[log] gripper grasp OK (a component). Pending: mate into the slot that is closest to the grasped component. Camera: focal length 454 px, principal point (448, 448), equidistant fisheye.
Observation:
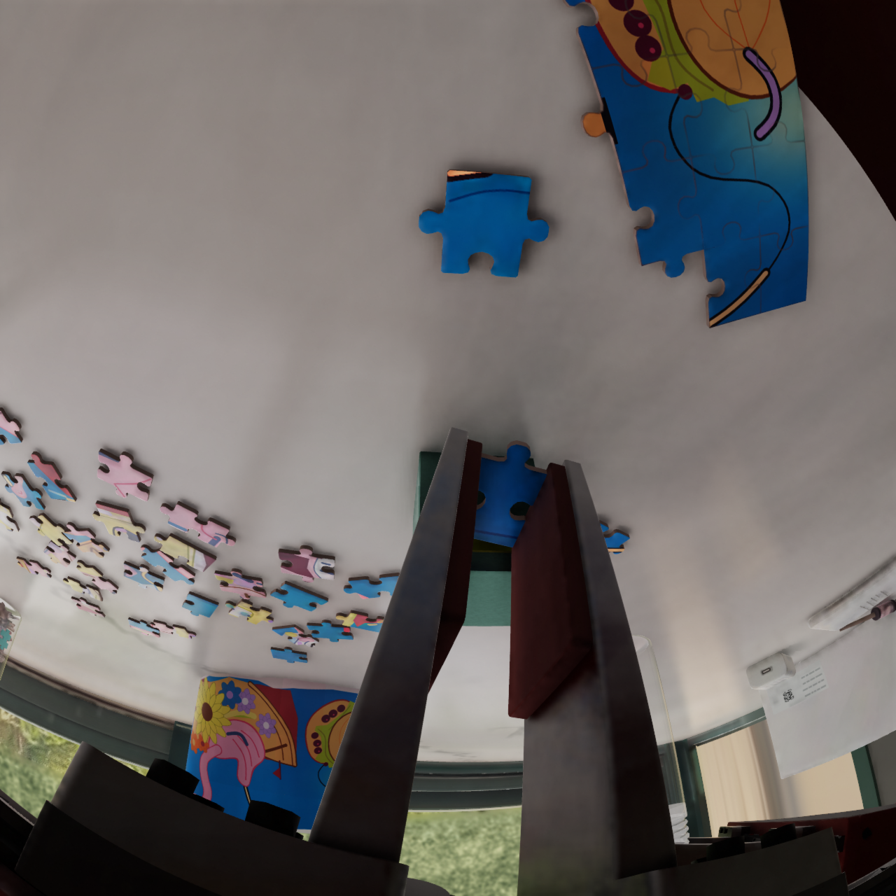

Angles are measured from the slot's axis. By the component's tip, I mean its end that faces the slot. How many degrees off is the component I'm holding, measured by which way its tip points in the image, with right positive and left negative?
-4°
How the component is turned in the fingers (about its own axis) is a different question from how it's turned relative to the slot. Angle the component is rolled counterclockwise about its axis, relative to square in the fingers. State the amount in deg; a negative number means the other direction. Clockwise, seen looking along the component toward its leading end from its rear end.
1
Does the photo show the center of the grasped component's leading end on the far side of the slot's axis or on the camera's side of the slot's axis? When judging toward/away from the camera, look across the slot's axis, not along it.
Camera's side
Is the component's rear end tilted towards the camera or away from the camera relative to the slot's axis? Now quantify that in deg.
12 degrees away
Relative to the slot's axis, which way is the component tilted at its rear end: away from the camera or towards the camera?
Away
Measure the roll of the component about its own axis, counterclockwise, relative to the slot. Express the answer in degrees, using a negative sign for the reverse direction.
-9
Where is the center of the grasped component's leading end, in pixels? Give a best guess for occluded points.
(483, 538)
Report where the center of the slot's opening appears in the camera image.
(482, 541)
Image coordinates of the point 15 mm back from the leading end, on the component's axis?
(505, 484)
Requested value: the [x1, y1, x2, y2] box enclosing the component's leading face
[449, 528, 516, 548]
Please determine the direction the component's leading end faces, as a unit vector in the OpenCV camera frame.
[-0.24, 0.81, 0.53]
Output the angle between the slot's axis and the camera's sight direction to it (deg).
36
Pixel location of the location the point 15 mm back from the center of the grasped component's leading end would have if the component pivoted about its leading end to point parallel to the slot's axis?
(497, 493)
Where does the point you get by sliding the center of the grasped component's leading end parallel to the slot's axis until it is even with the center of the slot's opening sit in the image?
(480, 548)
